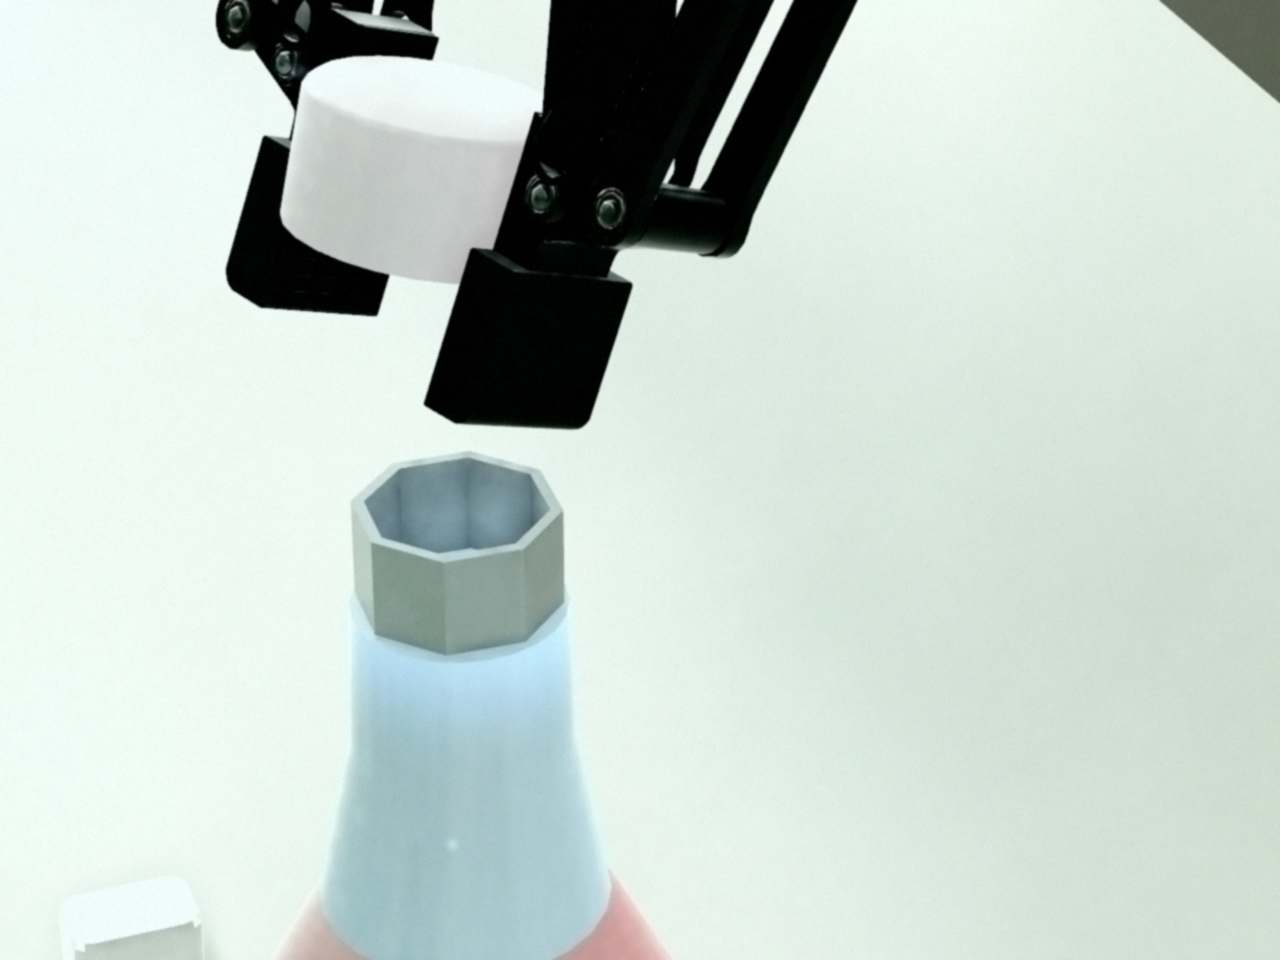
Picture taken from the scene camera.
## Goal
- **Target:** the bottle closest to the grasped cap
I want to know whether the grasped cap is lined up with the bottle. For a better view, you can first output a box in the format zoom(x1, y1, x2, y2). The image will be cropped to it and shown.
zoom(140, 0, 840, 700)
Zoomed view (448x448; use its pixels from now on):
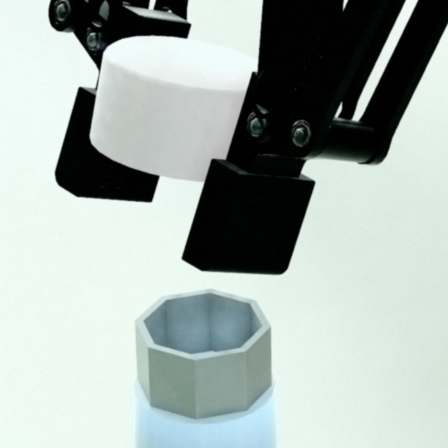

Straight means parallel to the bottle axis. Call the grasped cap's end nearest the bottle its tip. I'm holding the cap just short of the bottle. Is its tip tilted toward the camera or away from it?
Toward the camera.

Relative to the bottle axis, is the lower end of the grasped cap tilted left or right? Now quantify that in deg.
11.2° left

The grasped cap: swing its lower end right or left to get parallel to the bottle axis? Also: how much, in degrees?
11.2° right

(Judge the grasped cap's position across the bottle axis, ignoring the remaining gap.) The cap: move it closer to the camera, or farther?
Farther

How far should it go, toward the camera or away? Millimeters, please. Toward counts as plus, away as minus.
-4 mm

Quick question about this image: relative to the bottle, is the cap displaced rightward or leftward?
It's displaced leftward.
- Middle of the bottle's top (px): (202, 323)
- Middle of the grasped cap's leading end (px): (176, 150)
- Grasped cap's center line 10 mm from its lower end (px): (185, 95)
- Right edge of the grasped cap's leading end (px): (261, 164)
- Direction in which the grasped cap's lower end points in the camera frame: [-0.18, 0.91, 0.36]
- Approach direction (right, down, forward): [0.00, 0.86, 0.52]
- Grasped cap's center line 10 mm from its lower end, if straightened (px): (174, 98)
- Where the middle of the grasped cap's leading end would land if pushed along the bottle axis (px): (182, 335)
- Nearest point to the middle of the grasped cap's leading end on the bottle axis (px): (197, 139)
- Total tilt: 14.3°
